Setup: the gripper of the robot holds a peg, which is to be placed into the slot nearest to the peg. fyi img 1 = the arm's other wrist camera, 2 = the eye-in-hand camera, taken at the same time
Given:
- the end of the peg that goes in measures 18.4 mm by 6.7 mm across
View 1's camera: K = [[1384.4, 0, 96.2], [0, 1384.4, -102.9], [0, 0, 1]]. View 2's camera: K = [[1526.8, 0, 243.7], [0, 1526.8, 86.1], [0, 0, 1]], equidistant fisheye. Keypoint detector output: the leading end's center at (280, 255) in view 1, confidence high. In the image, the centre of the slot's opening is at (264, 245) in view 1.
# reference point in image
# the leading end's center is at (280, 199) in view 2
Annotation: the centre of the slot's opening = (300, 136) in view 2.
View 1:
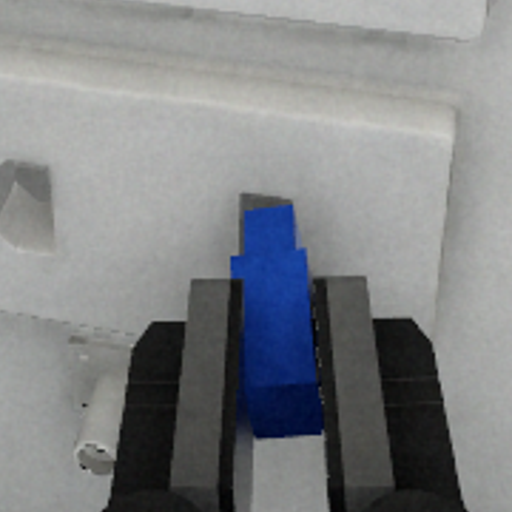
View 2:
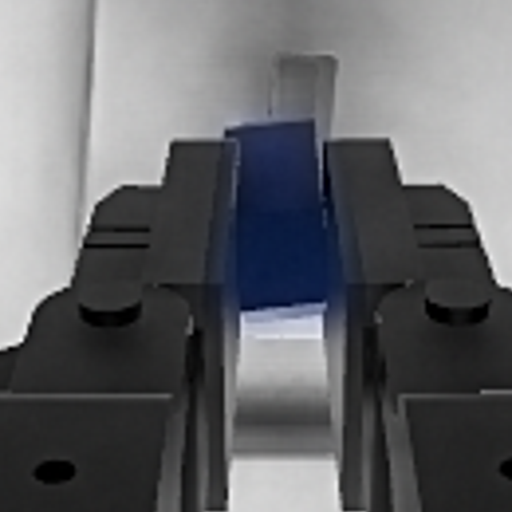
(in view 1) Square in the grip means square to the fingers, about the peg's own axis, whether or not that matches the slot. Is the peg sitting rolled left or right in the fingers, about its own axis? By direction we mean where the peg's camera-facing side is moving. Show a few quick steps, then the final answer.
Across its leading end, its midline runs from (256, 258) to (304, 253)
Square in the fingers, that would run from (255, 256) to (304, 255)
So it's rolled about 7° left
Answer: Left
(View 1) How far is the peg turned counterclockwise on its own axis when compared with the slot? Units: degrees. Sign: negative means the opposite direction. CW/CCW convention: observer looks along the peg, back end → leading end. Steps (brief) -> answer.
Across its leading end, its midline runs from (256, 258) to (304, 253)
Matched to the slot, that would run from (255, 255) to (304, 256)
So it's rolled about 11° counterclockwise
Answer: 11
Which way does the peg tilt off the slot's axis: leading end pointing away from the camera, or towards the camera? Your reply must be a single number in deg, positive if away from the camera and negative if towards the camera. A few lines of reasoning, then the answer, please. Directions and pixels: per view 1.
Leading end at (280, 255)
20 mm back along its center line: (283, 373)
If it were straight, that would be at (256, 370)
The difference has a component of 2.2 px towards the camera
At about 5.25 px/mm, that's 2.2 / 5.25 = 0.4 mm
Its back end leans asin(0.4 / 20) = 1° that way, so its leading end points away from the camera
Answer: 1
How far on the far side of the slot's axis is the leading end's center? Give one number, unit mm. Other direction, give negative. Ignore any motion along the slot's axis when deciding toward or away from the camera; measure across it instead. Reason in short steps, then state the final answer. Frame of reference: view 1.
View 1: leading end at (280, 255), slot at (264, 245)
View 2: leading end at (280, 199), slot at (300, 136)
Let g be the gap along the axis, d the offset away from view 1's camera, and s the offset to the right in view 1
s ≈ 2.4 mm
In view 1 it looks 0.8 mm out along the axis: 0.72 g + 0.69 d - 0.01 s = 0.8
In view 2 it looks 3.6 mm out along the axis: 0.28 g - 0.56 d - 0.78 s = 3.6
Solving: g = 7.1 mm, d = -6.2 mm
Answer: -6.2
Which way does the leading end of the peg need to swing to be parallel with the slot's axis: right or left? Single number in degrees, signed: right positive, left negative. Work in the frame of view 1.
10
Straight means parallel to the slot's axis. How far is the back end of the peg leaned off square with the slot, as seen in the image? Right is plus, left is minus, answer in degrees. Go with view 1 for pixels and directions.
10°
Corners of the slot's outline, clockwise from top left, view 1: (239, 192), (292, 200), (289, 297), (238, 289)
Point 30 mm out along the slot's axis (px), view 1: (226, 414)
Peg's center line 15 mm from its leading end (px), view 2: (280, 232)
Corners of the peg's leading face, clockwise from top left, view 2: (240, 123), (300, 116), (318, 273), (260, 280)
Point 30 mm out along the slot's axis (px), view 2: (357, 197)
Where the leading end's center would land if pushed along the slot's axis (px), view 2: (269, 184)
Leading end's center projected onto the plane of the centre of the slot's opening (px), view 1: (287, 219)
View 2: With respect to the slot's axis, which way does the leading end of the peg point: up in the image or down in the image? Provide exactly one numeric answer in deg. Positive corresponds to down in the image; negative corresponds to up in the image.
1
